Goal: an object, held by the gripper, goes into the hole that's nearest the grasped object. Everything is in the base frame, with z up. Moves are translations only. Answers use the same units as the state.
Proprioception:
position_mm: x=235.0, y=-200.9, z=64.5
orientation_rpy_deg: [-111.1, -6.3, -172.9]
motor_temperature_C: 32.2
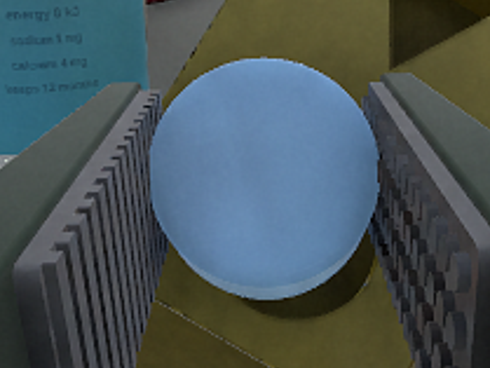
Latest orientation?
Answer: [-111.1, -6.3, -172.9]
